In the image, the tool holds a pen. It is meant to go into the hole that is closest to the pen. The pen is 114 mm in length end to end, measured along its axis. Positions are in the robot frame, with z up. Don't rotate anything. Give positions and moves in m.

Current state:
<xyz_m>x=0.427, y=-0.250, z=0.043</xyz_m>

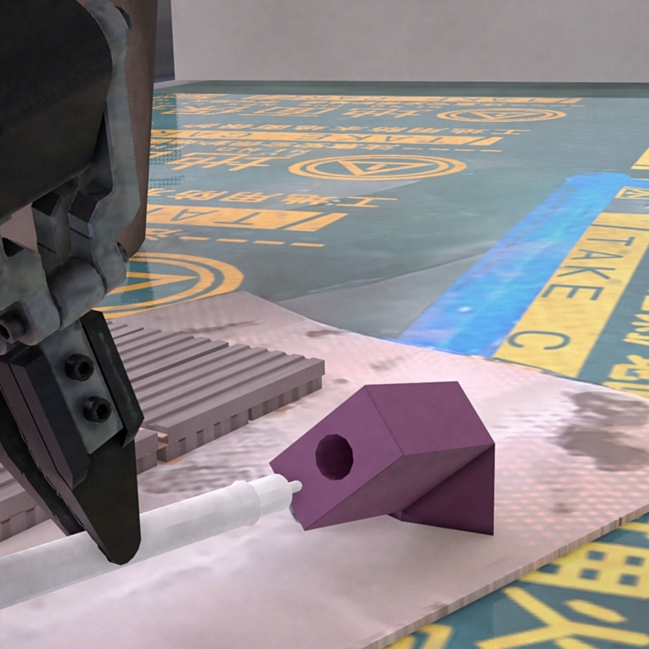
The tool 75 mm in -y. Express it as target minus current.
x=0.000, y=-0.075, z=0.000
